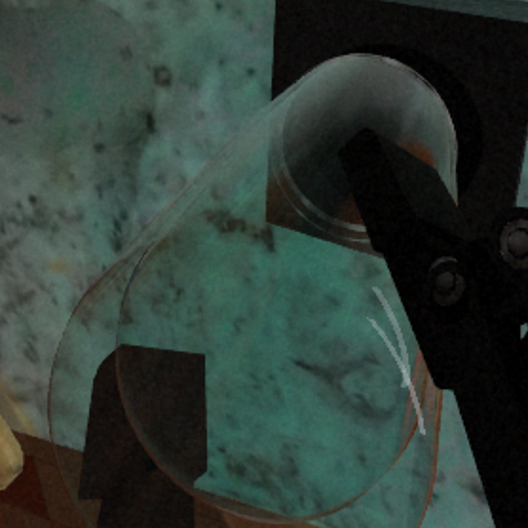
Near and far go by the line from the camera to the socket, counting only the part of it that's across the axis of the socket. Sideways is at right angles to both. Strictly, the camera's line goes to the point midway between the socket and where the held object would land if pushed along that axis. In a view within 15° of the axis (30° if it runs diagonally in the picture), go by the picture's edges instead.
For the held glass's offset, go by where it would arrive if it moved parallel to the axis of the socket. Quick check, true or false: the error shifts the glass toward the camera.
False

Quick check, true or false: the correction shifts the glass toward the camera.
True

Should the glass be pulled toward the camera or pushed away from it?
pulled

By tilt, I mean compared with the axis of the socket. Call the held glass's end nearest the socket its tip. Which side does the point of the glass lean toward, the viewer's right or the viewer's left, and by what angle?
The viewer's left, 5°

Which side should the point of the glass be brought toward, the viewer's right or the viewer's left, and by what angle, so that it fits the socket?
The viewer's right, 5°

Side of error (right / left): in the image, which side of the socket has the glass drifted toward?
Left

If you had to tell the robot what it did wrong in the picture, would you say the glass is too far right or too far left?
I'd say it's too far left.

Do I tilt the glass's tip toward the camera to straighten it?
Yes.

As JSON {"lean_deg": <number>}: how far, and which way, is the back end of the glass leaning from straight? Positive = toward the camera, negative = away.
{"lean_deg": 12}

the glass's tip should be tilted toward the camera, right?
yes
